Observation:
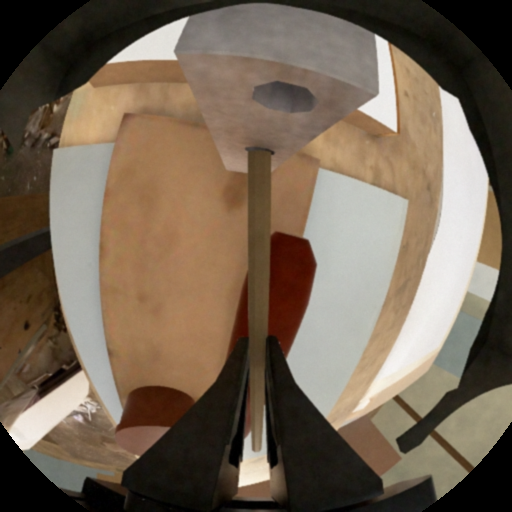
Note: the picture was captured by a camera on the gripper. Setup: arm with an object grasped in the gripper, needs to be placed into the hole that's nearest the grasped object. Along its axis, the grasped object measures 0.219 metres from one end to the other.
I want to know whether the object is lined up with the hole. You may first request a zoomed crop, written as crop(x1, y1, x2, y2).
crop(200, 120, 310, 230)
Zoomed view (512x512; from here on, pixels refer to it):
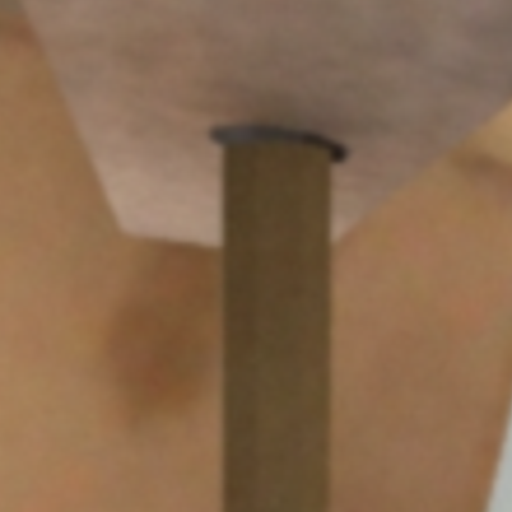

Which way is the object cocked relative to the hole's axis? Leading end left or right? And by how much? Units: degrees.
left, 9 degrees

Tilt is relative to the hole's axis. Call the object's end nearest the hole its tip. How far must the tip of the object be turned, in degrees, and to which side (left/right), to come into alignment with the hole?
9 degrees, right

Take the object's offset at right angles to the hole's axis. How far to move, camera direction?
7.1 mm away from the camera.

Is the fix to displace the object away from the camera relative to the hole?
Yes
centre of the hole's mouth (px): [279, 145]
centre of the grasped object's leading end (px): [275, 153]
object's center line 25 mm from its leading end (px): [274, 457]
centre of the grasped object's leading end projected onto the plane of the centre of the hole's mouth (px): [280, 124]
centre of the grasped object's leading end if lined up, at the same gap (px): [274, 171]
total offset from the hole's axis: 7.2 mm
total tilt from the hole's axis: 9 degrees
